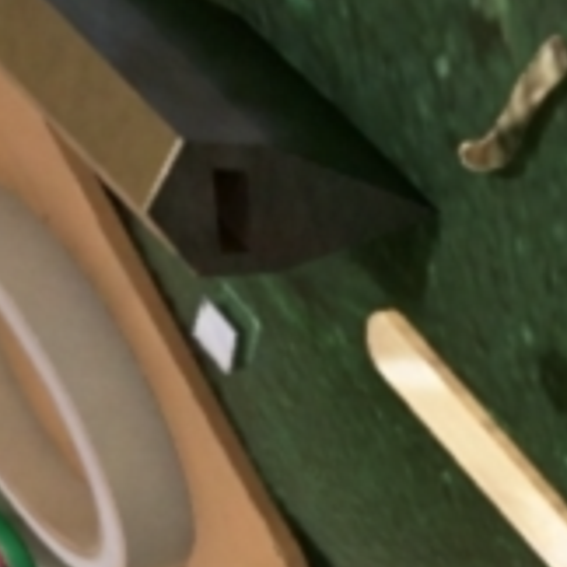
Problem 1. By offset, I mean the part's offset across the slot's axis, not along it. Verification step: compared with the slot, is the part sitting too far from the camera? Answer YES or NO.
NO

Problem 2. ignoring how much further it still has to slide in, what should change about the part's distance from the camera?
make it farther

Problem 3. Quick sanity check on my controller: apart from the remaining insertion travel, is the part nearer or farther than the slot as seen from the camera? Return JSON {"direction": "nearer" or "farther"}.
{"direction": "nearer"}

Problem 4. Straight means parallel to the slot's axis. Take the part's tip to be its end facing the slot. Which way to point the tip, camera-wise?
Away from the camera.
